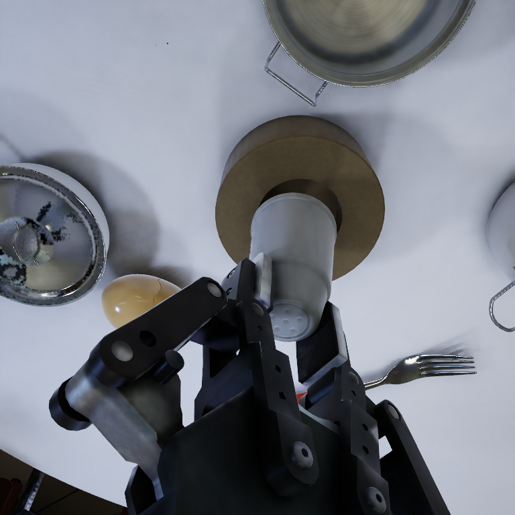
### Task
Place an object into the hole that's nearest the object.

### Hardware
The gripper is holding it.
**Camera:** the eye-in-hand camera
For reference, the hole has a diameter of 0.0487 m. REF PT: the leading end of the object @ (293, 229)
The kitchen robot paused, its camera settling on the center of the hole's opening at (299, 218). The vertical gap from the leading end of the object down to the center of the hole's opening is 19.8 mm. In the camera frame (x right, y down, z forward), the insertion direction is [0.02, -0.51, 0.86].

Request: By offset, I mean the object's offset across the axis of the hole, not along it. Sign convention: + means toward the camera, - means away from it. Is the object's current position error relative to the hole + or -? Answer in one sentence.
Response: The error is +.

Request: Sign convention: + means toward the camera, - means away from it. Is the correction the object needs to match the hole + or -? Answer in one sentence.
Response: The correction is -.

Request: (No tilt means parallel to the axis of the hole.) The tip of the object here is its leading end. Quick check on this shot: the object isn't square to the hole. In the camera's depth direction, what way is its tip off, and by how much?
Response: Toward the camera, 4°

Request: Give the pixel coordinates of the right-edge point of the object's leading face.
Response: (336, 226)

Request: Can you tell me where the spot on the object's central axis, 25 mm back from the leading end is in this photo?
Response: (291, 256)

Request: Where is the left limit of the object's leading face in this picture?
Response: (252, 231)

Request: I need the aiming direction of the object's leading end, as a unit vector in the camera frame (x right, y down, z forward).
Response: [0.11, -0.59, 0.80]

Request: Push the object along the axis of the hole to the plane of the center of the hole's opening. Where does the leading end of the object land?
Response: (292, 212)

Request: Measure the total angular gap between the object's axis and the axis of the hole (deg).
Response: 7
